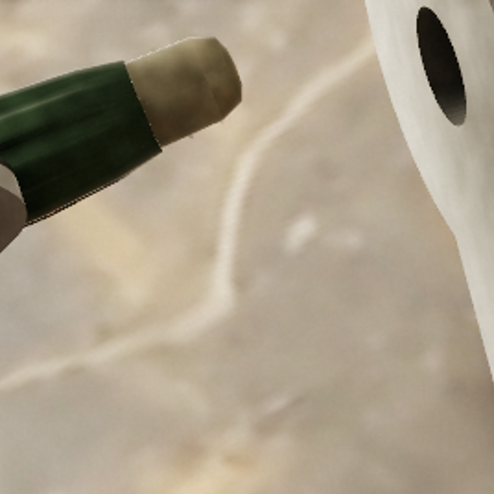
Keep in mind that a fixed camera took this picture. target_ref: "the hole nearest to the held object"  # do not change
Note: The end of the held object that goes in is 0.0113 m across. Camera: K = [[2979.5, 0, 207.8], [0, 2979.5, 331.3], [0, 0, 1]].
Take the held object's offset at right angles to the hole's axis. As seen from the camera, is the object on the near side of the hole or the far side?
near
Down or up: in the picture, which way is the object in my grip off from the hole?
up
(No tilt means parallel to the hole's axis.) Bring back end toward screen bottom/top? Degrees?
Toward screen top, 5°
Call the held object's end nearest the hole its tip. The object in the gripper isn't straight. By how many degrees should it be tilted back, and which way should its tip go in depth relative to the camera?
12°, tip away from the camera
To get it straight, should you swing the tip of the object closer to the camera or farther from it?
farther
